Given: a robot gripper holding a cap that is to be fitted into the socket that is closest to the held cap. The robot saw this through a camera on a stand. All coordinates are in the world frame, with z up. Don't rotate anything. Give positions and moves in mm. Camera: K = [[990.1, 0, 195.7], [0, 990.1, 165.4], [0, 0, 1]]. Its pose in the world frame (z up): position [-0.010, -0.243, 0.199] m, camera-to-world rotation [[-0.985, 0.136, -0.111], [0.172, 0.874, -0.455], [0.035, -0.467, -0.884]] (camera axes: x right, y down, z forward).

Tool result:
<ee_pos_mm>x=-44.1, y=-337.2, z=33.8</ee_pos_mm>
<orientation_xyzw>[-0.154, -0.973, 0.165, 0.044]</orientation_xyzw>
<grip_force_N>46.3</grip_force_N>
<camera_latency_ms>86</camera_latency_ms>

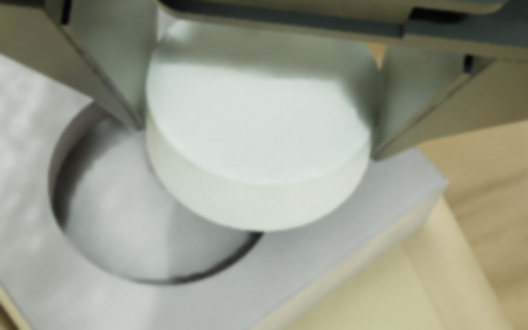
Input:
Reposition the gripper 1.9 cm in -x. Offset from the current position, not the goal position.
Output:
x=-19.0, y=0.0, z=0.0
